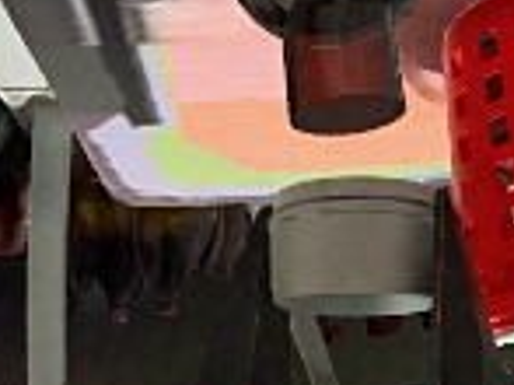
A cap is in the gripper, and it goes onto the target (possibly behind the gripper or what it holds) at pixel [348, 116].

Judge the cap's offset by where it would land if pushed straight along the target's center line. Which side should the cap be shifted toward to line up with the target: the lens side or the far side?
the far side
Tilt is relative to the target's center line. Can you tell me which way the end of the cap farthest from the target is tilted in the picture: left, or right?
Left
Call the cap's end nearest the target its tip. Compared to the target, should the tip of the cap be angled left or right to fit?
Left.
